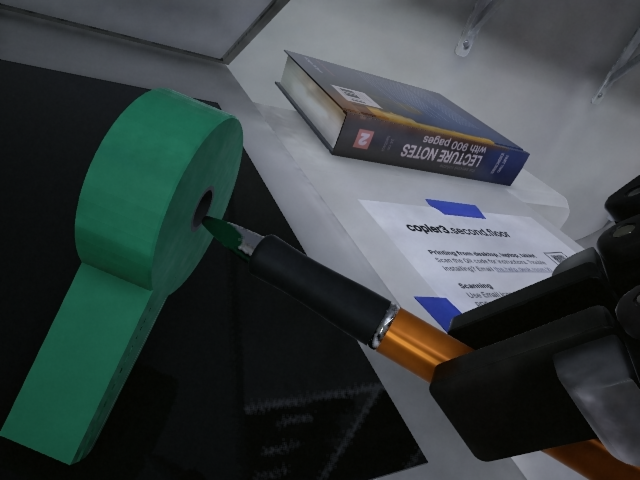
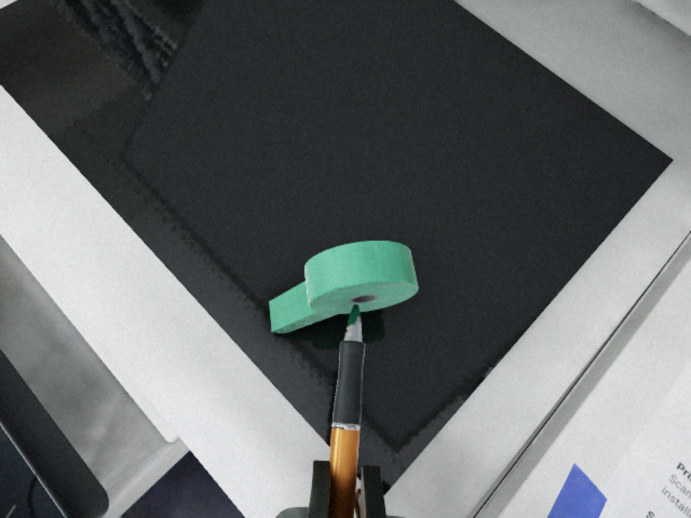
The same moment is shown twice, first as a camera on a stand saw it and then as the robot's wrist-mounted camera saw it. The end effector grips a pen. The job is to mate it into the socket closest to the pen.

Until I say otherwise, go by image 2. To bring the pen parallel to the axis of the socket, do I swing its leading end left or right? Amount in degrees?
left, 13°

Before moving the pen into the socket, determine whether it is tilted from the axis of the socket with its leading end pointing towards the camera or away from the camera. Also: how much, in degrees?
away, 2°

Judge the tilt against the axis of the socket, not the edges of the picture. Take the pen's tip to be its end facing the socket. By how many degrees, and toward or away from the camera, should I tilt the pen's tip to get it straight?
2 degrees, toward the camera.

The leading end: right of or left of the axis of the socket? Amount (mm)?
left, 4 mm

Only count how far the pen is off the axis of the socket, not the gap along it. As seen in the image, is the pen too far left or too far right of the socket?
Too far left

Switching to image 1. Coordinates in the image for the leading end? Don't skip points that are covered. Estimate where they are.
(204, 219)

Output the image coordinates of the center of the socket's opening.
(202, 208)

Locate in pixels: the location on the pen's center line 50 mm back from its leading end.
(368, 316)

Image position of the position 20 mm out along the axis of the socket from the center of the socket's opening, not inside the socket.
(270, 237)

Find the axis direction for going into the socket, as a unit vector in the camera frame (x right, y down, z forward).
[-0.92, -0.39, 0.01]

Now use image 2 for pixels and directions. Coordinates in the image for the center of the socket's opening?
(363, 299)

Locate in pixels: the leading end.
(356, 305)

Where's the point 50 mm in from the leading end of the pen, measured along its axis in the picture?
(346, 415)

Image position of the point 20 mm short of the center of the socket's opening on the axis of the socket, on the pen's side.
(370, 340)

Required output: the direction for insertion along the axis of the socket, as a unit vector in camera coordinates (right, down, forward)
[-0.14, -0.93, 0.35]

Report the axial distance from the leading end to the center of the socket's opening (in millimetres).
2 mm

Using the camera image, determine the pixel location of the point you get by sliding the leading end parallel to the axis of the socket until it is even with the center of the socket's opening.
(355, 300)

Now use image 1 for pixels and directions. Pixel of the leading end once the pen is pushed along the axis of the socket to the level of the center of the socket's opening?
(196, 216)

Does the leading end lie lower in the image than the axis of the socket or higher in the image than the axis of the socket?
lower

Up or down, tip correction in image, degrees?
Down 7°

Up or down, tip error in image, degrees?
Up 7°

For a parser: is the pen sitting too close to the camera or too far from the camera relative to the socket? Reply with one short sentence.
It is too close to the camera.

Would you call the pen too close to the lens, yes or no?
Yes
